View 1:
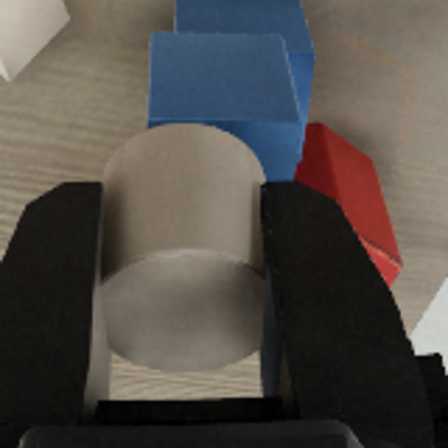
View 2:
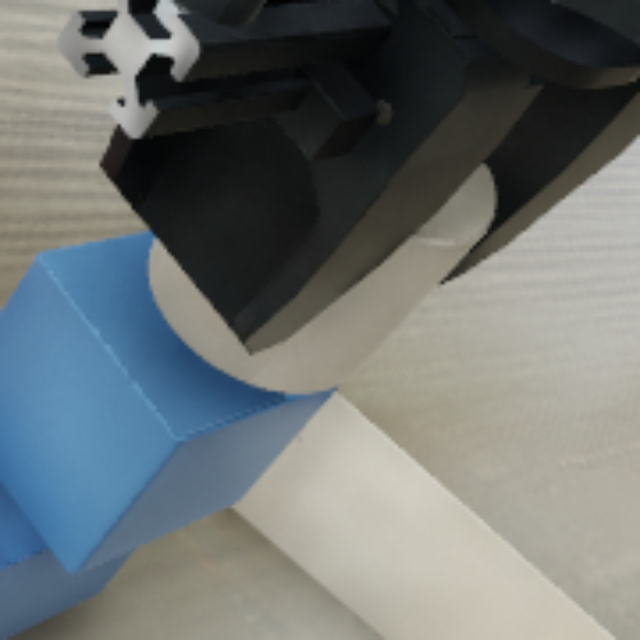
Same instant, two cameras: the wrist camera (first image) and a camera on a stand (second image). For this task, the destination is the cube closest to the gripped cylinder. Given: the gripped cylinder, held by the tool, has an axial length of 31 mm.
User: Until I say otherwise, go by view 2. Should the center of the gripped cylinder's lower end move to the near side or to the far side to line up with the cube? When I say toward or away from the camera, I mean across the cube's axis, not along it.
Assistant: Near side

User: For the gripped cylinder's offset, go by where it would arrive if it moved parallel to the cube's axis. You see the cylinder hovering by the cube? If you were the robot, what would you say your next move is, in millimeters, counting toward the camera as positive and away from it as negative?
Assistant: +5 mm

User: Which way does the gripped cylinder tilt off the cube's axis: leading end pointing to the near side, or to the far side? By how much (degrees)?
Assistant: 0°
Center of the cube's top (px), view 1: [220, 183]
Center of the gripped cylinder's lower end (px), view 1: [183, 186]
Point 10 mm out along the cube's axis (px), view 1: [223, 221]
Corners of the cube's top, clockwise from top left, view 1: [146, 118], [304, 122], [285, 238], [144, 237]
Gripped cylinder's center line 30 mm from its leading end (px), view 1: [185, 315]
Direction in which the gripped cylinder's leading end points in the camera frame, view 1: [0.00, -0.55, 0.84]
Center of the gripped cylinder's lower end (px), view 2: [262, 301]
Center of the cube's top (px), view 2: [203, 318]
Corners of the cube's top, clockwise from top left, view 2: [32, 249], [223, 213], [352, 378], [179, 442]
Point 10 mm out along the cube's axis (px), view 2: [241, 267]
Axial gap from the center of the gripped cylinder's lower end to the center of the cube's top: 3 mm
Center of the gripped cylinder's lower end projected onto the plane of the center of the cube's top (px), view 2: [253, 314]
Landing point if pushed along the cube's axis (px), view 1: [183, 177]
